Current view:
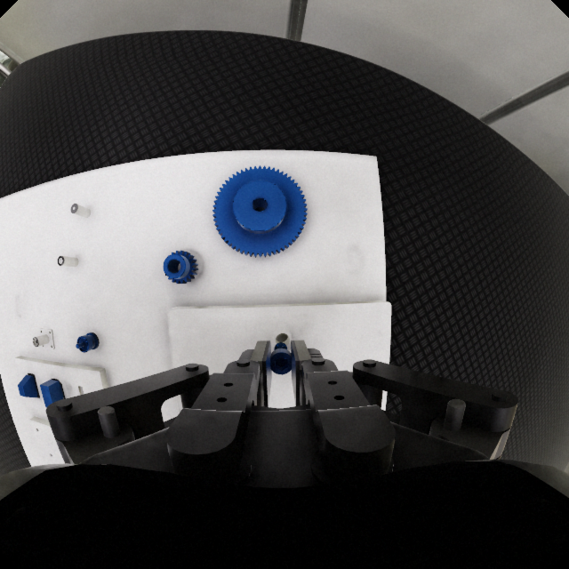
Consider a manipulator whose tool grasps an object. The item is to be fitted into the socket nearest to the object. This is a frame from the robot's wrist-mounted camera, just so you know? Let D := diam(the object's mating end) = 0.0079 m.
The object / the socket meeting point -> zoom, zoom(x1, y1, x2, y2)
zoom(220, 280, 320, 380)
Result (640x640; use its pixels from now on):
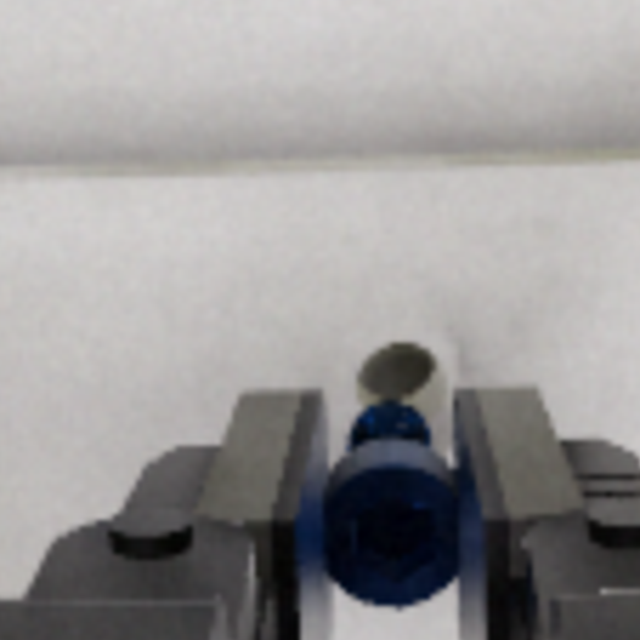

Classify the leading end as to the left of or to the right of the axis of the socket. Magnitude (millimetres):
left, 1.8 mm

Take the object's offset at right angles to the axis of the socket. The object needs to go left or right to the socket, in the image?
Right

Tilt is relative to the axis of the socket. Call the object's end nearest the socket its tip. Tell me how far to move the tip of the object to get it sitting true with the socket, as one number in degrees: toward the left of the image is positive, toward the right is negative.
3°

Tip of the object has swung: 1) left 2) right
2

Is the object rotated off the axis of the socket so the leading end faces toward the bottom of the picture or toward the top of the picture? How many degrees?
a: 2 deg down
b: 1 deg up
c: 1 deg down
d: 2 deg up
d

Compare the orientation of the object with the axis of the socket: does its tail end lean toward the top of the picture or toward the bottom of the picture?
down

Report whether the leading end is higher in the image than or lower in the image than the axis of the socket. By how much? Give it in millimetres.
lower, 3.0 mm
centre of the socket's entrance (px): [402, 387]
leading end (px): [389, 439]
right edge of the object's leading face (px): [431, 439]
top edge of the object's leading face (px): [389, 398]
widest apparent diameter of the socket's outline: 90 px
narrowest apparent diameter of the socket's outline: 86 px
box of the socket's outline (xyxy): [357, 343, 446, 430]
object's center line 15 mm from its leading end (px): [391, 488]
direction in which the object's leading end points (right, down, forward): [-0.02, -0.05, 1.00]

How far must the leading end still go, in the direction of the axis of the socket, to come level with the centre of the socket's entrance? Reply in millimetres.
Can't tell exactly when looking along the axis: roughly 6 to 25 mm. A look from the side would settle it.
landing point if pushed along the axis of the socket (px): [384, 416]
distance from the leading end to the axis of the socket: 3.5 mm
